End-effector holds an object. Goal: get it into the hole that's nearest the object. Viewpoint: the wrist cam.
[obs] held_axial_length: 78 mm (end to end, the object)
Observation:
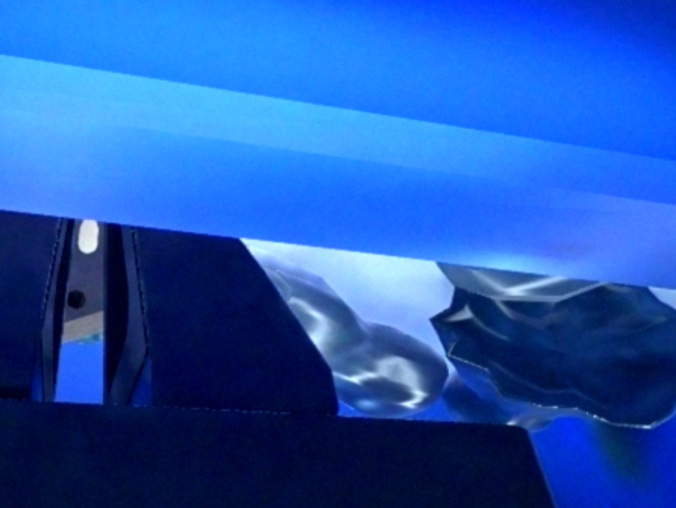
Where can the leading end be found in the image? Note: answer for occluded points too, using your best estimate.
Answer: x=87, y=250

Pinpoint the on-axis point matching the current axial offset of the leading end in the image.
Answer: x=90, y=257

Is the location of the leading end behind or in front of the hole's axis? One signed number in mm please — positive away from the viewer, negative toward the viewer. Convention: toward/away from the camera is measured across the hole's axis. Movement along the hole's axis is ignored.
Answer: 1.5

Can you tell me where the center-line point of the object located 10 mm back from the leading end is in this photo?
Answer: x=88, y=230

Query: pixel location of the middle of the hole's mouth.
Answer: x=76, y=299

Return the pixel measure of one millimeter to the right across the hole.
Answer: 3.4

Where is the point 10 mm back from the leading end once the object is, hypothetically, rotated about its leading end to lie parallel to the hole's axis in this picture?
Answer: x=93, y=231

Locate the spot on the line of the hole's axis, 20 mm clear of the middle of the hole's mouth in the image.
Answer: x=86, y=269

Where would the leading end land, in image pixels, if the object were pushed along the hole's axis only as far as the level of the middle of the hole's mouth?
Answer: x=73, y=293
